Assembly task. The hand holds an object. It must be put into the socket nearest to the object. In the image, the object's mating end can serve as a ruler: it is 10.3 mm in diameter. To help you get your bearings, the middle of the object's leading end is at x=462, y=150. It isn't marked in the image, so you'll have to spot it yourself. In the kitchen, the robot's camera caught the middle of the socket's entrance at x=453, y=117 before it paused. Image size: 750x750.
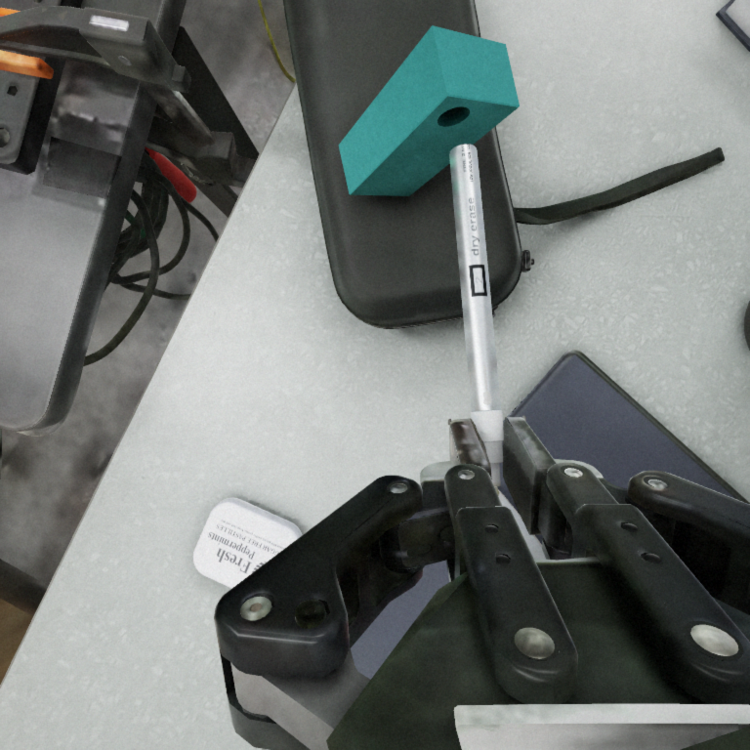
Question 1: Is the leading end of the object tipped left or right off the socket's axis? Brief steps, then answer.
Leading end at x=462, y=150
50 mm back along its center line: x=474, y=278
If it were straight, that would be at x=491, y=279
The difference has a component of 16.3 px left
At about 2.8 px/mm, that's 16.3 / 2.8 = 5.8 mm
Its tail end leans asin(5.8 / 50) = 7° that way, so its leading end points right
Answer: right
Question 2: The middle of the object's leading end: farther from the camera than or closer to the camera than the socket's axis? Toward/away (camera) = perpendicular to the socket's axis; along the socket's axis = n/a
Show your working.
Leading end at x=462, y=150, socket at x=453, y=117
Gap along the axis ≈ 12.1 mm
Pushed straight in, it lands at x=455, y=119
Its miss has a component of 3.5 px farther from the camera
Scale that way ≈ 1.31 px/mm
Offset = 3.5 / 1.31 = 2.7 mm
Answer: farther
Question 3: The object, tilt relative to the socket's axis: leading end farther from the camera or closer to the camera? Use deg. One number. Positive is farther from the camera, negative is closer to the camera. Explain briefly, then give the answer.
If it were straight, the object would be seen about 67° from end-on
It's seen about 59° from end-on
Its tail end leans 67 - 59 = 8° closer to the camera, so its leading end points farther from the camera
Answer: 8
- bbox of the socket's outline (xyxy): [437, 106, 469, 126]
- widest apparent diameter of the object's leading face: 28 px
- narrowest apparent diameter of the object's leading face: 15 px
